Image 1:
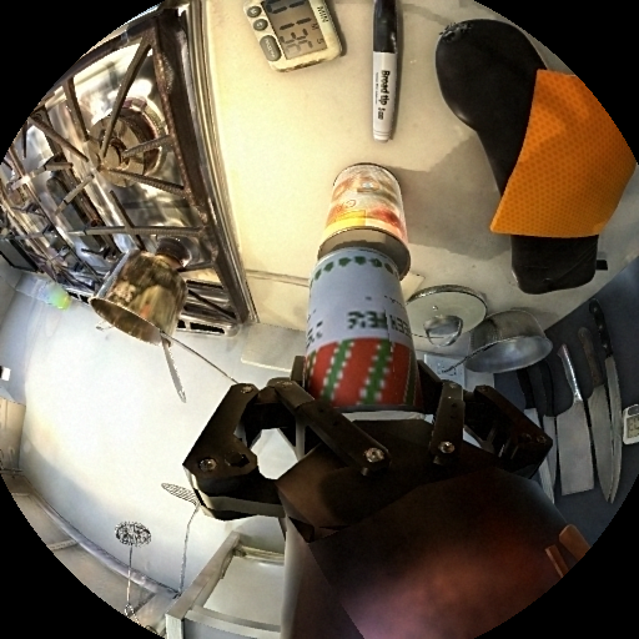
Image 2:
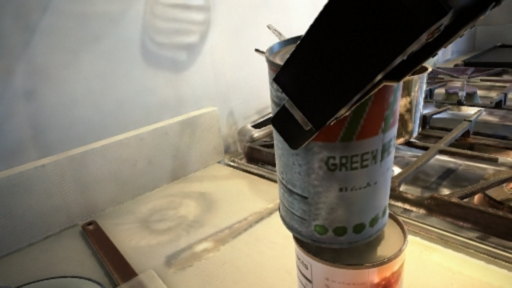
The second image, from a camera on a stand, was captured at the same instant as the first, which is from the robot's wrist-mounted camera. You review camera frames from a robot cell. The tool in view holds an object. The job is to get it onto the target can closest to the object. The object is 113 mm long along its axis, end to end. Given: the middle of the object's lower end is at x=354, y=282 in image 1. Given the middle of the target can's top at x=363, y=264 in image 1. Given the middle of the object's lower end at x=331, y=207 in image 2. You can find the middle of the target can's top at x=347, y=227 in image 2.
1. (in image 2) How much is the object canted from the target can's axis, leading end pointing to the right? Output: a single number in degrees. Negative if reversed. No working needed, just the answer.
-2

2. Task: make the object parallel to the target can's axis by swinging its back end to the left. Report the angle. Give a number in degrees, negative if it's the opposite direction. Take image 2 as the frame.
+2

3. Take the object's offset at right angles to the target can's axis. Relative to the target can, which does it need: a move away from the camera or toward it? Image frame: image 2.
toward

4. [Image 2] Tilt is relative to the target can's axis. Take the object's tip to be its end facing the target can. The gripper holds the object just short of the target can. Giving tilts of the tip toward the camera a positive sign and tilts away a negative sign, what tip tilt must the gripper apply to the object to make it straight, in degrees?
+10°

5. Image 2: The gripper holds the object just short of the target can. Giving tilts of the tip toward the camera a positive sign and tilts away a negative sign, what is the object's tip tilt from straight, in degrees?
-10°
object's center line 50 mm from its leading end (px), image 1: x=358, y=334
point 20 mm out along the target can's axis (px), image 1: x=362, y=283
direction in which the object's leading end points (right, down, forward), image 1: [0.03, -0.82, 0.57]
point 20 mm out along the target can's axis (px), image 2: x=347, y=201
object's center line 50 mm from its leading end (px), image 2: x=332, y=147
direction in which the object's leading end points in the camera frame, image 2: [0.10, 0.86, 0.50]
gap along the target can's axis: 8.1 mm
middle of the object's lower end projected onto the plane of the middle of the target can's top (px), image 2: x=332, y=217
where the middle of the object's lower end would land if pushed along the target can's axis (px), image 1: x=355, y=274
